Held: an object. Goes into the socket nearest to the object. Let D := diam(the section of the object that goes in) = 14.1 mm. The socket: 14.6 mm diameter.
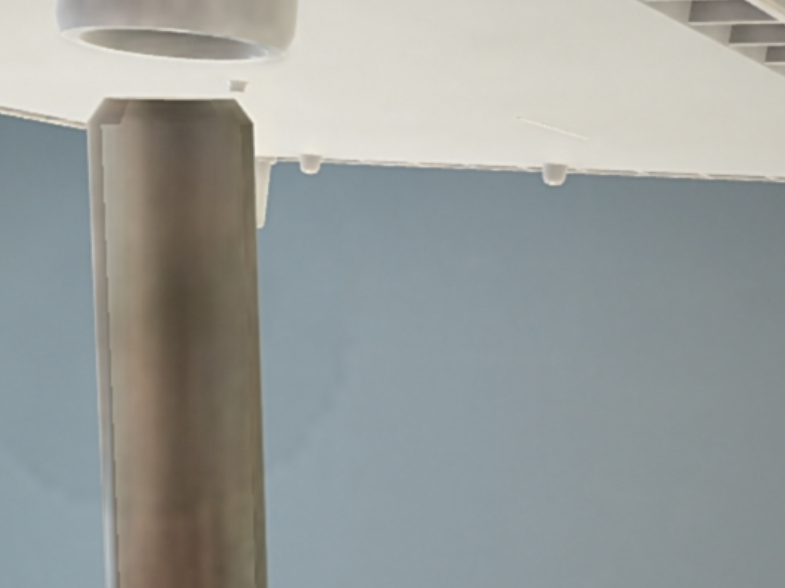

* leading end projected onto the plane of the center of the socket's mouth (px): (173, 42)
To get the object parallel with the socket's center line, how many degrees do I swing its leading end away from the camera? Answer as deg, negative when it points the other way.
12
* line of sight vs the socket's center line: 82 degrees
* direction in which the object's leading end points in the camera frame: [-0.01, -0.97, -0.24]
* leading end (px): (169, 93)
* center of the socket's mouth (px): (172, 45)
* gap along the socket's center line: 4.2 mm
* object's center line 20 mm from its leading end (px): (169, 328)
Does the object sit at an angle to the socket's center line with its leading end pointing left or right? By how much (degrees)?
6 degrees left
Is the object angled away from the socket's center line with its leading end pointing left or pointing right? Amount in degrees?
6 degrees left
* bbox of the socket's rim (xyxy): [83, 29, 263, 59]
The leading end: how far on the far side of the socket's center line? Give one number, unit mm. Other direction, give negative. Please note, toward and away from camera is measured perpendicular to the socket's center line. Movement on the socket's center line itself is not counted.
-1.8
